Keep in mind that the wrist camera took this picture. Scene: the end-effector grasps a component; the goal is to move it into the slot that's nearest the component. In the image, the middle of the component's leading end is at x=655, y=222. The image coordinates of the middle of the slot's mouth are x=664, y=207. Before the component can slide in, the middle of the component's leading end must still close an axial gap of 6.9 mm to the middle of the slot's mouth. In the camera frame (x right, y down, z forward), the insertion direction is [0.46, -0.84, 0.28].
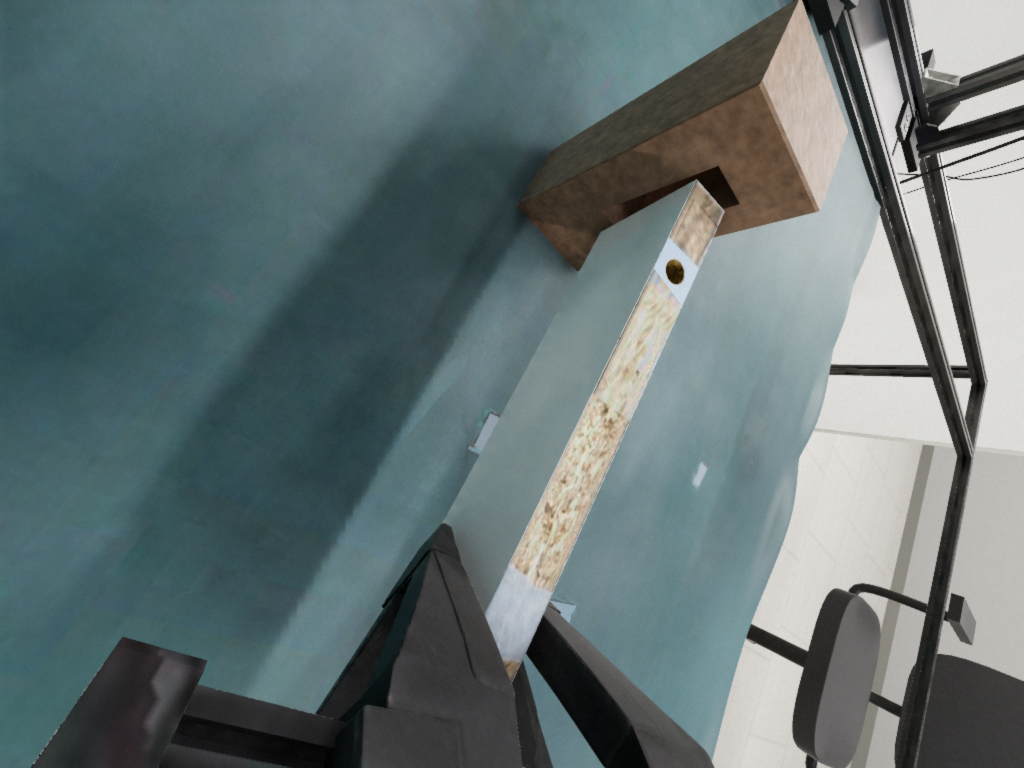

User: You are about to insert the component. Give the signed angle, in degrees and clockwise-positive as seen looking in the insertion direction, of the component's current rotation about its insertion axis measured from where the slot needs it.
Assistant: -9.4°
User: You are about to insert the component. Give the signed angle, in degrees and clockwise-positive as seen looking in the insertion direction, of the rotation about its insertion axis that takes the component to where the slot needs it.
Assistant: +9.4°
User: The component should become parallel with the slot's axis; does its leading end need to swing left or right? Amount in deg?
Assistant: 0.3° left
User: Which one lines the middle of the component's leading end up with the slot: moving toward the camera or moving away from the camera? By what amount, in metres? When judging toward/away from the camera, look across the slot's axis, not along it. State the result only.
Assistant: 0.0019 m toward
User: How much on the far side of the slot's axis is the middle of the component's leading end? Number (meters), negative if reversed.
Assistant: +0.0019
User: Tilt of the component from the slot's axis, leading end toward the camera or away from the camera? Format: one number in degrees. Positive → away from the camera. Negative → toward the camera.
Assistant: -0.9
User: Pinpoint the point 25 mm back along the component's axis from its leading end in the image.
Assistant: x=631, y=271
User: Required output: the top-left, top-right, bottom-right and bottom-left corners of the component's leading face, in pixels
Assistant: x=600, y=232, x=696, y=179, x=724, y=211, x=625, y=255
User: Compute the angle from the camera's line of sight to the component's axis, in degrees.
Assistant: 49.1
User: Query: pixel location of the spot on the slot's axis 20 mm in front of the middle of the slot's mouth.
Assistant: x=645, y=245
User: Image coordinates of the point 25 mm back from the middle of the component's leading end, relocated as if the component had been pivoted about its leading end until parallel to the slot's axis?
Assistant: x=631, y=270
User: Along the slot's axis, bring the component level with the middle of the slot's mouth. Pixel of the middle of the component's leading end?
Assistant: x=661, y=210
